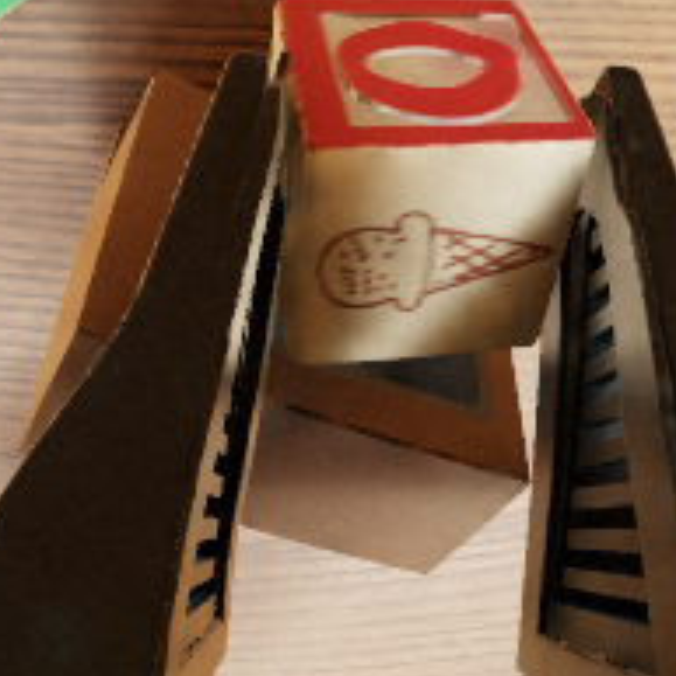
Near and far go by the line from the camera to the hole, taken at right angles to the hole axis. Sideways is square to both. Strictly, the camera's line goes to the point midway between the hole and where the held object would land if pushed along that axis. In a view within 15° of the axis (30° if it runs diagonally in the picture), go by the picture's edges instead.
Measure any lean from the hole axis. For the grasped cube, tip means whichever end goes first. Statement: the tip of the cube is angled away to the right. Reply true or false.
true
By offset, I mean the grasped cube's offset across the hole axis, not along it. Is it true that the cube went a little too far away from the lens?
No
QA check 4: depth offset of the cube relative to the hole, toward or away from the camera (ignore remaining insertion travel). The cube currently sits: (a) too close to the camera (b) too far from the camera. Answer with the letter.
a
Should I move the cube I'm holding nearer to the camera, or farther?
I should move it farther.
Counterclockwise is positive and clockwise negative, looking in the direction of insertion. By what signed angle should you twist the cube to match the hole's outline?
-10°
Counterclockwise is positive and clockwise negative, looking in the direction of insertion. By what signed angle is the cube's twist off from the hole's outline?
+10°
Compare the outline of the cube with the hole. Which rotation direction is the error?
Counterclockwise
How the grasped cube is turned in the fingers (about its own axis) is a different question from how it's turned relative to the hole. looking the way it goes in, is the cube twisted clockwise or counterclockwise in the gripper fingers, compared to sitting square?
counterclockwise
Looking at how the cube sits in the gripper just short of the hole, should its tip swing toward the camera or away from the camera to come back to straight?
Its tip should swing 10° toward the camera.
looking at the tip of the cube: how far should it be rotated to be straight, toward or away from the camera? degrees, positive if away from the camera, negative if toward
-10°
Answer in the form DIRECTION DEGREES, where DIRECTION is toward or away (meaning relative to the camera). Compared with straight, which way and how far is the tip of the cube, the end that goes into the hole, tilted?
away 10
